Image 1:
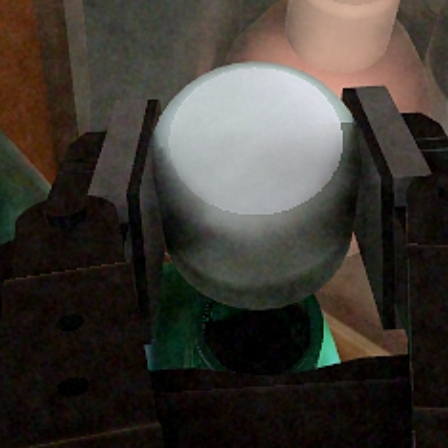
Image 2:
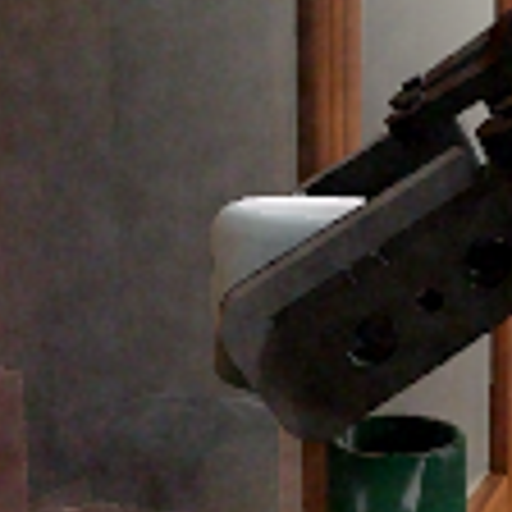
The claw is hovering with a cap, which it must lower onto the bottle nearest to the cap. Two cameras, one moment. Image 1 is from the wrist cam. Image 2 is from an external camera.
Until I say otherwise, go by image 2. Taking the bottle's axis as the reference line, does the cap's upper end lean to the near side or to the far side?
near side
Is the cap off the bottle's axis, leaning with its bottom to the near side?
no
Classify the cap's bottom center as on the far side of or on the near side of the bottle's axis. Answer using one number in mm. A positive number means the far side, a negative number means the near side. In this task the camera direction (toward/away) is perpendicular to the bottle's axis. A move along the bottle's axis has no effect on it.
-2.6
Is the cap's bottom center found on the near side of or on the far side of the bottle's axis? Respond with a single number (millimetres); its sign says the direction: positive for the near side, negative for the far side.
2.6
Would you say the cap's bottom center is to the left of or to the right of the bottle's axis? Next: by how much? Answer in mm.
left, 11.9 mm
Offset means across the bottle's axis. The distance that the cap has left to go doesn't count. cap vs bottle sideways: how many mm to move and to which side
11.9 mm, right
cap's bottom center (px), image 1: [257, 218]
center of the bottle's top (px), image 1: [257, 323]
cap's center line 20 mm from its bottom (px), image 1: [256, 151]
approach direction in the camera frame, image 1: [-0.06, 0.67, 0.74]
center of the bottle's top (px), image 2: [396, 435]
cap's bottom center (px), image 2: [318, 363]
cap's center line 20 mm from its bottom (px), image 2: [322, 232]
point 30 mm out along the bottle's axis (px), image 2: [396, 245]
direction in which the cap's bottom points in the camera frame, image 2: [-0.05, 0.98, 0.19]
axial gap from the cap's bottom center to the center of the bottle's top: 12.5 mm
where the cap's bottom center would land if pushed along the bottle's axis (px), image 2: [319, 442]
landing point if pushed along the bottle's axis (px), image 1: [252, 255]
